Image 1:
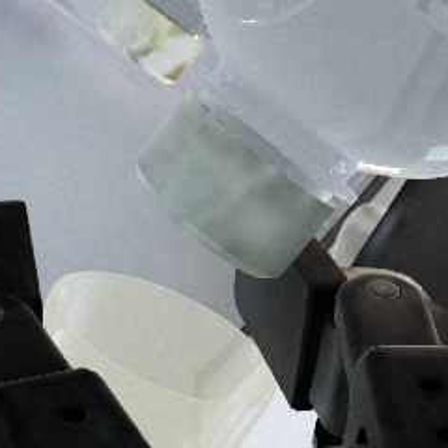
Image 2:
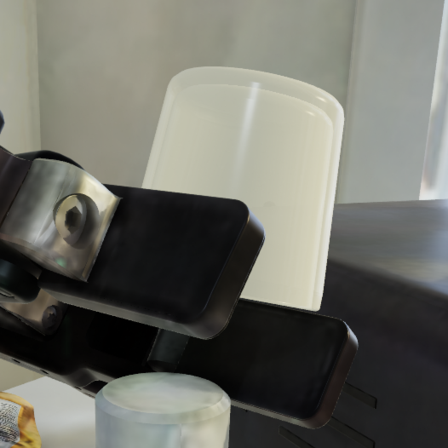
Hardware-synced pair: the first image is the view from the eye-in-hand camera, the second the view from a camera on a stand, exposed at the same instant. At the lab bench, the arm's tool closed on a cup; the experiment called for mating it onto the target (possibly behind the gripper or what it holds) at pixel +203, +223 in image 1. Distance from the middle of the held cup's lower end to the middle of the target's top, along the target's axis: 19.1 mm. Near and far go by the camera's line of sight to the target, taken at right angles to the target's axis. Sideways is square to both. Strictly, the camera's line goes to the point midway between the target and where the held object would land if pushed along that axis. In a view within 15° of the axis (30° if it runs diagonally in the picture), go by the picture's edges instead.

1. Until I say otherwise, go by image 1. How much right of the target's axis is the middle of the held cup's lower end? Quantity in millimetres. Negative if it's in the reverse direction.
7
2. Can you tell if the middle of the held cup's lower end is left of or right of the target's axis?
Right
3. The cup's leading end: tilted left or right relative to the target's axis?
Left
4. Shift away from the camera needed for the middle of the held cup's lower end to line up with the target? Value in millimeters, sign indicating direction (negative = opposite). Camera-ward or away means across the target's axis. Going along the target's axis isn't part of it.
-9
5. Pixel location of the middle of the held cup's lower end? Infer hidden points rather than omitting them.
(166, 333)
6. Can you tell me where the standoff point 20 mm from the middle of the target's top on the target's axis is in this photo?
(118, 324)
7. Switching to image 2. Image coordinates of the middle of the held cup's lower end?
(219, 293)
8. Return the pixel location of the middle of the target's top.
(163, 391)
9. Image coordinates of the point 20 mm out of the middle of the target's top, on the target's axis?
(165, 292)
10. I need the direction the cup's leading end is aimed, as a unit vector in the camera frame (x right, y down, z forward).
[-0.18, 0.97, 0.16]
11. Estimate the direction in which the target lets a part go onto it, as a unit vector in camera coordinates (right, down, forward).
[-0.03, 0.93, 0.37]
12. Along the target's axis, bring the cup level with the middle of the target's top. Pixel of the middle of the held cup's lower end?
(215, 385)
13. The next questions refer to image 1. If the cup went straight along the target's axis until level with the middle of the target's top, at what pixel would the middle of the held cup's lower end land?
(244, 242)
